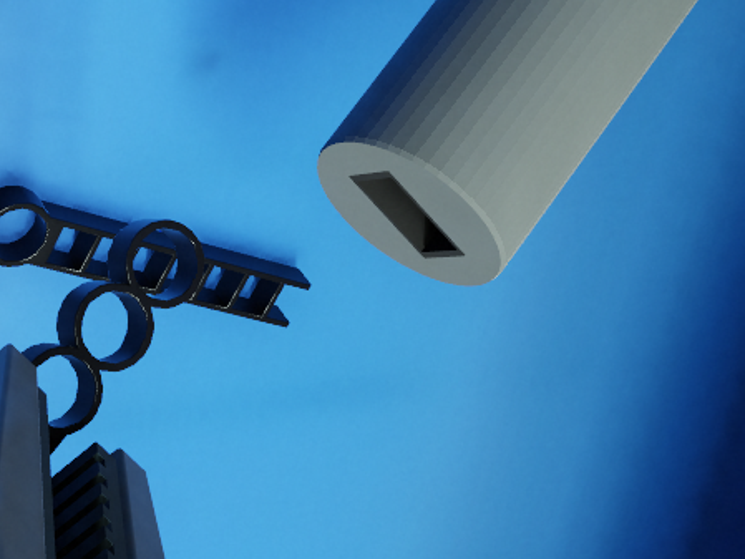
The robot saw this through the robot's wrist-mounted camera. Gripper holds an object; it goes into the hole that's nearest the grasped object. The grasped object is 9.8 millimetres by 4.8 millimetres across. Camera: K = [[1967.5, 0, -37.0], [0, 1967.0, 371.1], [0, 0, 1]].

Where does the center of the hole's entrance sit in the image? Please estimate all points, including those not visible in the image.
[406, 215]

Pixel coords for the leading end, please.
[182, 230]

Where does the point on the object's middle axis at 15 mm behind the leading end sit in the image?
[99, 332]

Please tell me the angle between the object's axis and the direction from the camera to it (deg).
73

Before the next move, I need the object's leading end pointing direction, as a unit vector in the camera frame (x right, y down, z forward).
[0.63, -0.76, 0.17]

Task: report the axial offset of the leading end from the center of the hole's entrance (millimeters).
11.4

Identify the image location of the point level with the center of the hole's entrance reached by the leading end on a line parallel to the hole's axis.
[241, 154]

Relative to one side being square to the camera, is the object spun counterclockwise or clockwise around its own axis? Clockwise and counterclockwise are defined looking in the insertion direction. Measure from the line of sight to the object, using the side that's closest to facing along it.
clockwise

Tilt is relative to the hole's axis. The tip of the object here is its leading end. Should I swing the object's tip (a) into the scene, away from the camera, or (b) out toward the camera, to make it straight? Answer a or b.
a

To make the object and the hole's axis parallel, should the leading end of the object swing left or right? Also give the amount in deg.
1° left

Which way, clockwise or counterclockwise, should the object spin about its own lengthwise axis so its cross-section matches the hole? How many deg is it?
2° counterclockwise

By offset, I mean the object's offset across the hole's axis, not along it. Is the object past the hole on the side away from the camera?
Yes

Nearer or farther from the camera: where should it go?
nearer
